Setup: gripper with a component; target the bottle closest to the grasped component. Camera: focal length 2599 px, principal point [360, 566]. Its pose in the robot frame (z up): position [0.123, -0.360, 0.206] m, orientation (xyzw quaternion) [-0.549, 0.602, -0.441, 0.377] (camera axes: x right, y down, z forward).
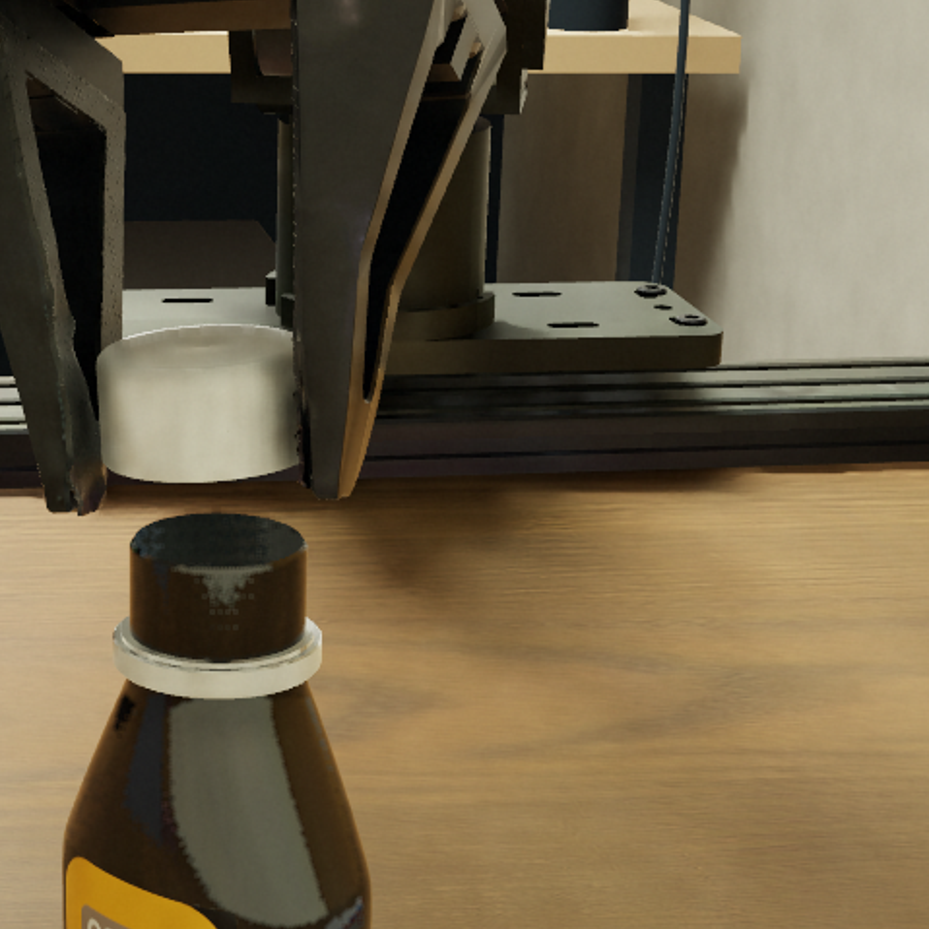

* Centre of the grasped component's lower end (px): [209, 453]
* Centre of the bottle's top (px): [218, 539]
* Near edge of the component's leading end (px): [209, 482]
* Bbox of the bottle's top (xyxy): [130, 511, 306, 568]
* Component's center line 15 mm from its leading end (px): [202, 349]
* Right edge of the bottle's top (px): [308, 540]
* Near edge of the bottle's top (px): [218, 568]
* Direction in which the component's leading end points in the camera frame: [0.05, 0.95, 0.31]
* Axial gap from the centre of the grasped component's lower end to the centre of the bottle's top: 11 mm
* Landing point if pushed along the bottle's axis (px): [209, 528]
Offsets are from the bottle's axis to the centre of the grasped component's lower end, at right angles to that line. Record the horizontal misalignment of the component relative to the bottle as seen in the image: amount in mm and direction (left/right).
1 mm left
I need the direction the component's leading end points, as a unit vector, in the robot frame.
[-0.03, -0.08, -1.00]
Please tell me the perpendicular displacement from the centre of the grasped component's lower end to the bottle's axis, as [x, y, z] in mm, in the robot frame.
[-4.8, -1.1, 0.0]
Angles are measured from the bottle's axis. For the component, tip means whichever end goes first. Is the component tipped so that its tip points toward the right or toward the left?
Its tip points toward the right.
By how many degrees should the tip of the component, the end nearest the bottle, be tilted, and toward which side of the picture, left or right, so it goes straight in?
4° to the left
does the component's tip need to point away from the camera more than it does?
yes
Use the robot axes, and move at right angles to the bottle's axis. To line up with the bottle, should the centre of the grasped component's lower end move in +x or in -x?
-x
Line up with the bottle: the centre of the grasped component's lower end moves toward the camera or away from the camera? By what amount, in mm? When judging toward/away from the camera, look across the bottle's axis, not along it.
Toward, 5 mm
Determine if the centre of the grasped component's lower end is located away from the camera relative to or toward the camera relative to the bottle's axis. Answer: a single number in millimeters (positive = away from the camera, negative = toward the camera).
5
